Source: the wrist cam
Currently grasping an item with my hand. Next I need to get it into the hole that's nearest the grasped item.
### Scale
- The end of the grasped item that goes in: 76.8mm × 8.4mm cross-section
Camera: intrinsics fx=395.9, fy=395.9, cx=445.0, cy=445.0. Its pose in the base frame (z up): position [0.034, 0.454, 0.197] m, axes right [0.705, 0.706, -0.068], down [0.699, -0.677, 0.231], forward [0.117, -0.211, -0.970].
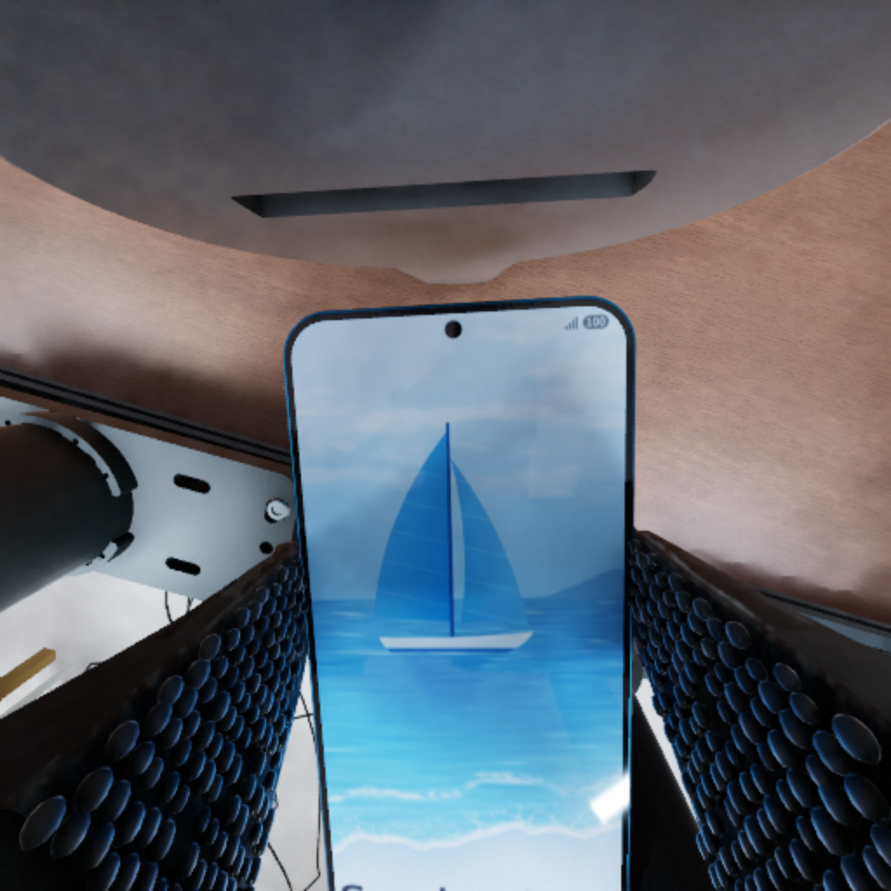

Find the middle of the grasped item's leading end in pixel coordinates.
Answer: [457, 304]
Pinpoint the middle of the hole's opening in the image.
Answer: [439, 196]
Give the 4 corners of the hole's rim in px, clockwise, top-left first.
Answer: [227, 196], [664, 169], [635, 196], [261, 218]
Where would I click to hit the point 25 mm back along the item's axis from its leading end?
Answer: [460, 418]
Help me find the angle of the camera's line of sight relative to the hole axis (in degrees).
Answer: 71°
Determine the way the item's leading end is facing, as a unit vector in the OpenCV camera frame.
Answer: [-0.03, -0.99, -0.11]
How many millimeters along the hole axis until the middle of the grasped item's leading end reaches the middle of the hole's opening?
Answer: 20.4 mm
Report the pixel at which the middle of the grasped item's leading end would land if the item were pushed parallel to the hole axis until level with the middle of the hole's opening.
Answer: [455, 200]
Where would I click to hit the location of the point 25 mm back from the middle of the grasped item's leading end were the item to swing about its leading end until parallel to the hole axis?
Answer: [460, 417]
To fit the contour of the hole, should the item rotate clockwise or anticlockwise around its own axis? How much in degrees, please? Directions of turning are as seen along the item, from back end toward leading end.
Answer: Anticlockwise, 1°
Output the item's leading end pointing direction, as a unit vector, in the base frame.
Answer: [-0.73, 0.68, -0.12]
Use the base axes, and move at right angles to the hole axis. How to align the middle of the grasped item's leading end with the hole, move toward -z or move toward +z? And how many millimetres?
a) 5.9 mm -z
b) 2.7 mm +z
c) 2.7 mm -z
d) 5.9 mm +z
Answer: b
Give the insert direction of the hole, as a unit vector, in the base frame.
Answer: [-0.73, 0.69, 0.00]
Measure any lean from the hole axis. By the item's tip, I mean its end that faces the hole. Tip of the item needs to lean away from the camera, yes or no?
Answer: No
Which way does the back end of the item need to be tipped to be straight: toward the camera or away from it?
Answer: The back end needs to be tipped away from the camera.
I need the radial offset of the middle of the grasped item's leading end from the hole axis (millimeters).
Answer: 4.1 mm
